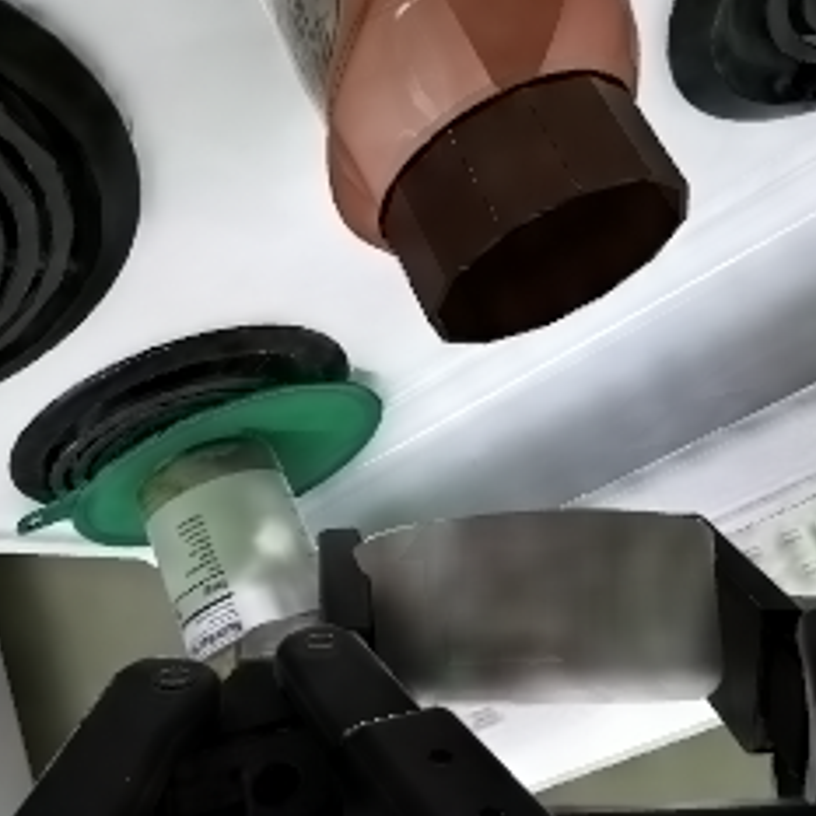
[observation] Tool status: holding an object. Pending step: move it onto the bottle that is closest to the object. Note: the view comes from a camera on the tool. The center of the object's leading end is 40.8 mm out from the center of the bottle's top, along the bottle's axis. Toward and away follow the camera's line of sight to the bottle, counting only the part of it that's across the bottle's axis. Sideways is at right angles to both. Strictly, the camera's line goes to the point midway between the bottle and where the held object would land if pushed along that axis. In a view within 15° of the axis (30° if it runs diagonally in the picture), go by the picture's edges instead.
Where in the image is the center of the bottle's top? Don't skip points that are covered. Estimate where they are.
[558, 269]

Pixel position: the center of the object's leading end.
[524, 543]

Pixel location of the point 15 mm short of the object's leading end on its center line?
[534, 641]

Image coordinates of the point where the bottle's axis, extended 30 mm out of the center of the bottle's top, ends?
[642, 421]

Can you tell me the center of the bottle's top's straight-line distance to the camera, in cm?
17.1 cm

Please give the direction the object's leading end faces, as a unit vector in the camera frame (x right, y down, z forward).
[-0.02, -0.95, 0.31]

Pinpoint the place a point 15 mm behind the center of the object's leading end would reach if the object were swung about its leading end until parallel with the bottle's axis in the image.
[567, 634]

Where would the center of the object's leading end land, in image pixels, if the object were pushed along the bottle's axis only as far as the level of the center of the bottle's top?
[422, 328]

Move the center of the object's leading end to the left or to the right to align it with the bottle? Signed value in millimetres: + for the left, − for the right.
-25

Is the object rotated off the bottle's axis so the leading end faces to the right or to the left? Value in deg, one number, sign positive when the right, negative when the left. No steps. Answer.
19

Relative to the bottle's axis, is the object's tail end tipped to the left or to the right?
left
